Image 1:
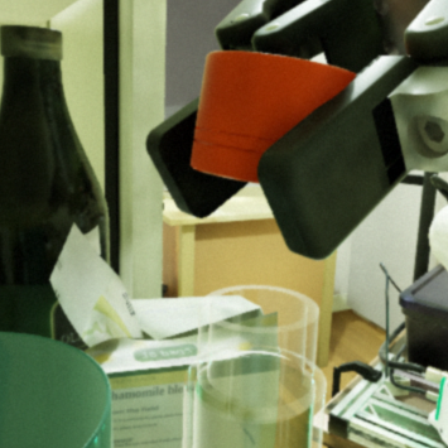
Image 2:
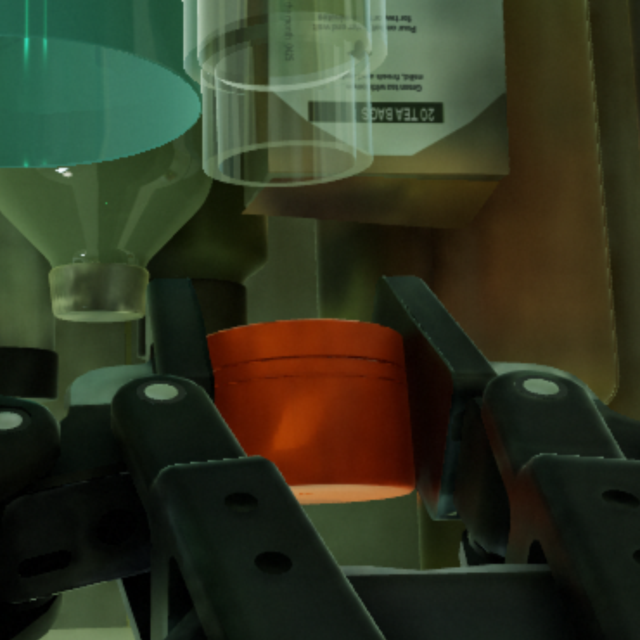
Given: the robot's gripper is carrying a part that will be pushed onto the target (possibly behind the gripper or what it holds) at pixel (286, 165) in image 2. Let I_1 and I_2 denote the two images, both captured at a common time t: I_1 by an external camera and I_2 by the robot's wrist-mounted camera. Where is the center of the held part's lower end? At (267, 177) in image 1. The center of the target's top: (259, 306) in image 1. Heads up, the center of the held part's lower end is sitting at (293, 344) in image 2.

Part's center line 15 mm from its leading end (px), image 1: (278, 104)
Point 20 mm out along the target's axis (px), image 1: (263, 216)
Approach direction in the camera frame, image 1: [-0.05, 0.97, 0.22]
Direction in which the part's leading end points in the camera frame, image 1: [-0.16, 0.98, 0.14]
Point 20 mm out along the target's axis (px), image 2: (290, 292)
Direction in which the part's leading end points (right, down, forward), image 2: [-0.01, -0.96, 0.28]
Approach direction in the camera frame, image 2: [0.00, -0.99, 0.16]
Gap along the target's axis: 28.2 mm
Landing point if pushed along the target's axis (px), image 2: (288, 165)
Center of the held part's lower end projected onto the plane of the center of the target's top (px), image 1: (260, 306)
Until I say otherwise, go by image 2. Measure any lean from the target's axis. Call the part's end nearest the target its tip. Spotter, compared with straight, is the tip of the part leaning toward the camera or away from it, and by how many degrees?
Away from the camera, 7°
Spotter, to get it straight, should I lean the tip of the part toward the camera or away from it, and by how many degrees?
Toward the camera, 7°
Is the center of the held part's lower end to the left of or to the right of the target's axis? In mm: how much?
0.3 mm right
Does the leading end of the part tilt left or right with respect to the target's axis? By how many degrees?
2 degrees left
